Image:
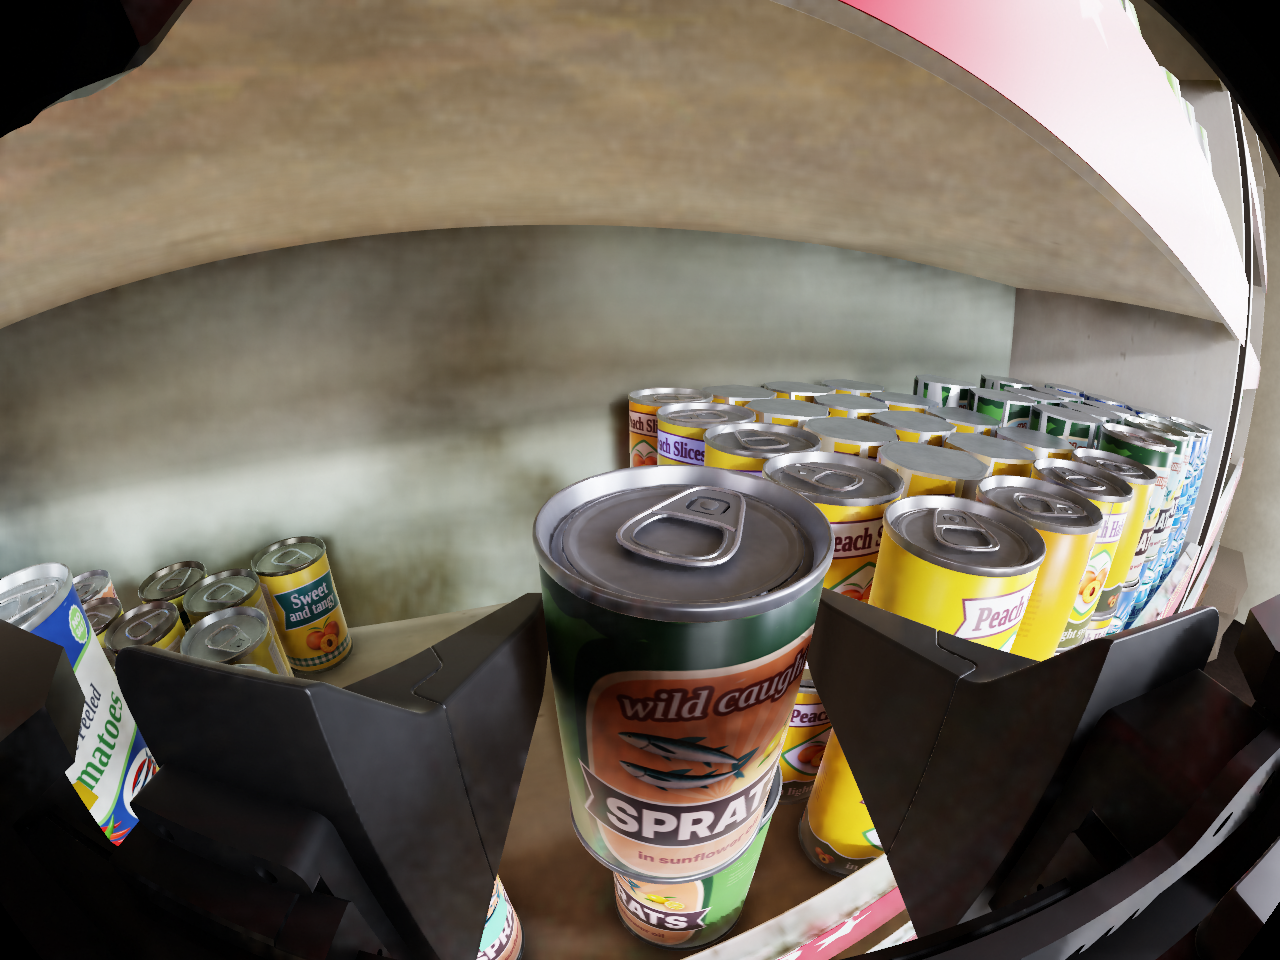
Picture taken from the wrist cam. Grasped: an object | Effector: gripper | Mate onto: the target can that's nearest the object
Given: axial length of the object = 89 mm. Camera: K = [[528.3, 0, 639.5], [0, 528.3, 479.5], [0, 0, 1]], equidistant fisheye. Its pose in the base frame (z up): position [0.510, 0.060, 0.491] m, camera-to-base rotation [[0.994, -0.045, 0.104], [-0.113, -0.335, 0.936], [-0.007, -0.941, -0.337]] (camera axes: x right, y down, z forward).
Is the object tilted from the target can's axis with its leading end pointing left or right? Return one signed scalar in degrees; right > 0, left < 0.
-1
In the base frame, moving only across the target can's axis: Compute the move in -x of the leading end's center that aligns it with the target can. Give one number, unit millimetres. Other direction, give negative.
-9.5
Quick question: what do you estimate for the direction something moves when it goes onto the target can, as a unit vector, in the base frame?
[0.00, 0.00, -1.00]
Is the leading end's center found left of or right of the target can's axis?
left
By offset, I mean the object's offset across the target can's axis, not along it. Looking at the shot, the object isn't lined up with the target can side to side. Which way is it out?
Left
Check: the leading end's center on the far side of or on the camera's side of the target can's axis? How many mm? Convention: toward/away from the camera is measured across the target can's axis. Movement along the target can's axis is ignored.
12.8 mm to the camera's side
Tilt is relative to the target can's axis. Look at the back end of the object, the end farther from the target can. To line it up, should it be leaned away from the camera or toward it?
Away
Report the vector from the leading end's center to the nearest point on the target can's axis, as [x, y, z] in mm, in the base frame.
[9.5, 11.0, 0.0]
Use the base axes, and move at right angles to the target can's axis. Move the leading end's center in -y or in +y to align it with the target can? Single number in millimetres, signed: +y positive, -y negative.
11.0
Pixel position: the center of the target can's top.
[693, 772]
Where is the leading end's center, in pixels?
[667, 801]
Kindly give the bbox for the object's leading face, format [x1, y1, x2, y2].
[570, 732, 762, 885]
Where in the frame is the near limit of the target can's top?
[688, 847]
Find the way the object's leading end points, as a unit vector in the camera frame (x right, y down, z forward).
[0.00, 0.92, 0.38]
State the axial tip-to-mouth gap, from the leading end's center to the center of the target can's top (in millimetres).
1.8
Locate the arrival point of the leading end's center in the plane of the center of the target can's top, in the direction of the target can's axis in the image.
[666, 805]
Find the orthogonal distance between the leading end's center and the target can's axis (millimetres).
14.5
